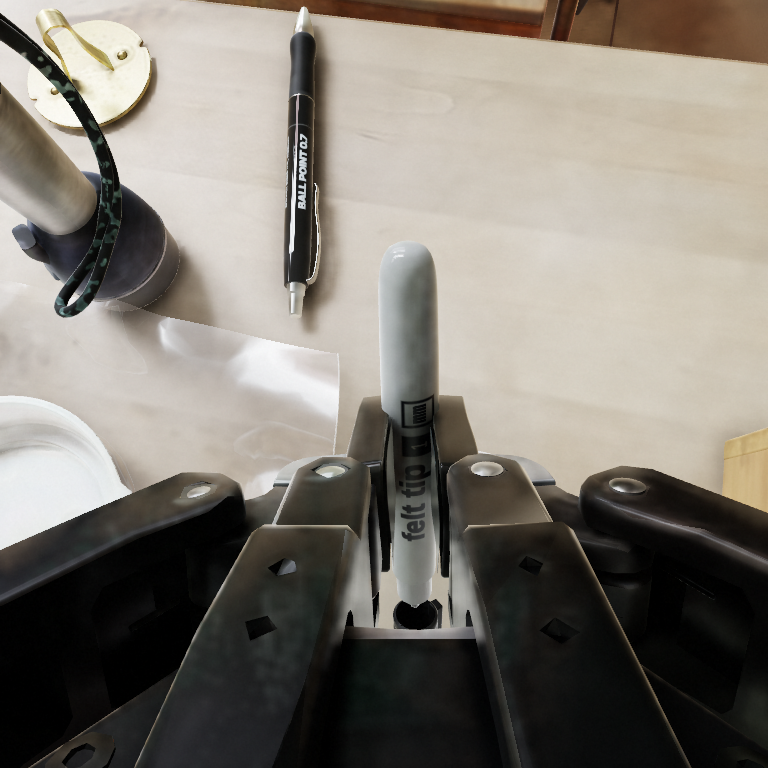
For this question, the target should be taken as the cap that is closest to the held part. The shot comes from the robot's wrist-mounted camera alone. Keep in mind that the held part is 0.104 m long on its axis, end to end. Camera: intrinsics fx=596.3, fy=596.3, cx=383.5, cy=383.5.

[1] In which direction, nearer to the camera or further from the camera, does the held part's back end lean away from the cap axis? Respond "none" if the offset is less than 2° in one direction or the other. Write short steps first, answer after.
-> If it were straight, the held part would be seen about 40° from end-on
It's seen about 33° from end-on
Its back end leans 40 - 33 = 7° nearer to the camera, so its leading end points further from the camera
Final answer: nearer
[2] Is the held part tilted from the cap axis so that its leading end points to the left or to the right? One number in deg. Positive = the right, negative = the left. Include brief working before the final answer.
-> Leading end at (414, 605)
50 mm back along its center line: (412, 474)
If it were straight, that would be at (413, 456)
The difference has a component of 1.5 px to the left
At about 4.41 px/mm, that's 1.5 / 4.41 = 0.3 mm
Its back end leans asin(0.3 / 50) = 0° that way
Final answer: 0
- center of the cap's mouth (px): (415, 613)
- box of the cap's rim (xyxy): [395, 597, 435, 630]
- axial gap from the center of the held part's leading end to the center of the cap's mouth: 3.2 mm
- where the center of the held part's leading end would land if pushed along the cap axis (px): (414, 613)
